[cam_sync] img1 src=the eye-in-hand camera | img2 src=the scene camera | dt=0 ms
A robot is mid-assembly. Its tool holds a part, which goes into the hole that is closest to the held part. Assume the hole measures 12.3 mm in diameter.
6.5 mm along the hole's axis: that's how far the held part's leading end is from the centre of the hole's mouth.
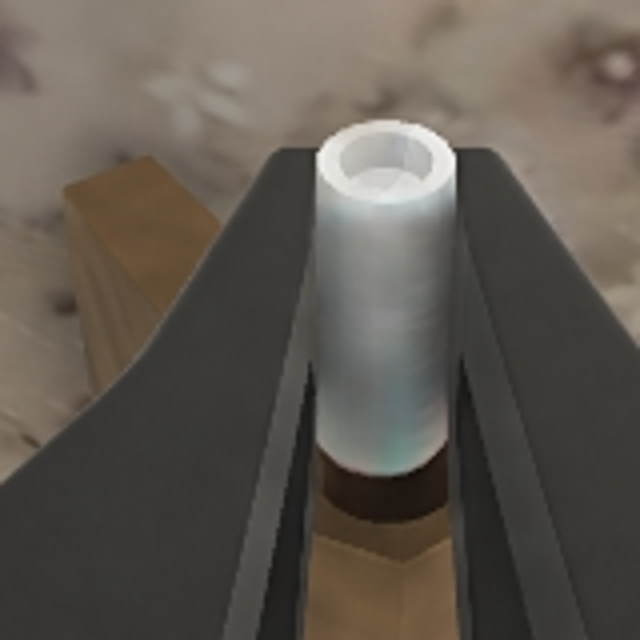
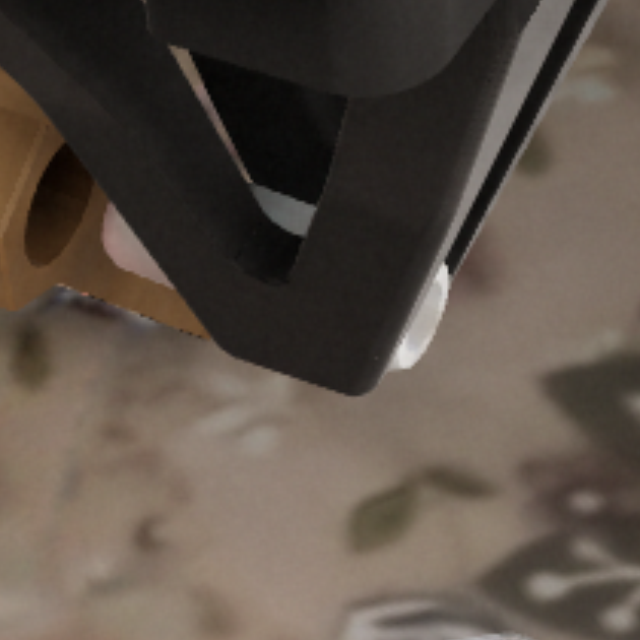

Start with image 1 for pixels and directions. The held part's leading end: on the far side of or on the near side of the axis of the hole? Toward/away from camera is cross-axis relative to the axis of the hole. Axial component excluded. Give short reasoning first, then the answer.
Image 1: leading end at [380, 434], hole at [388, 466]
Image 2: leading end at [128, 203], hole at [60, 200]
Let g be the gap along the axis, d the offset away from image 1's camera, and s the offset to the right in image 1
s ≈ -0.7 mm
In image 1 it looks 2.6 mm out along the axis: 0.64 g + 0.77 d = 2.6
In image 2 it looks 5.6 mm out along the axis: 0.93 g + 0.29 d - 0.24 s = 5.6
Solving: g = 6.5 mm, d = -2.0 mm
=> Near side
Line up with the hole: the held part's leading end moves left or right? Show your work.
Leading end at [380, 434], hole at [388, 466]
Gap along the axis ≈ 6.5 mm
Pushed straight in, it lands at [379, 484]
Its miss has a component of 8.4 px left
Scale that way ≈ 12.25 px/mm
Offset = 8.4 / 12.25 = 0.7 mm
=> Right
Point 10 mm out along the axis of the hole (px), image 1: [390, 387]
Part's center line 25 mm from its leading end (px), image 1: [385, 196]
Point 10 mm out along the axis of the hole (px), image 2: [161, 238]
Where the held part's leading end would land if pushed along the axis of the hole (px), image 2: [63, 179]
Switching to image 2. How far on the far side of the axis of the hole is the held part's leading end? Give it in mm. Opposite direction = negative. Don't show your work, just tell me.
-1.1
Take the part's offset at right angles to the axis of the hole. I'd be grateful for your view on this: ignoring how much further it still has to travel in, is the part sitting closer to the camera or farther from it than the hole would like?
closer
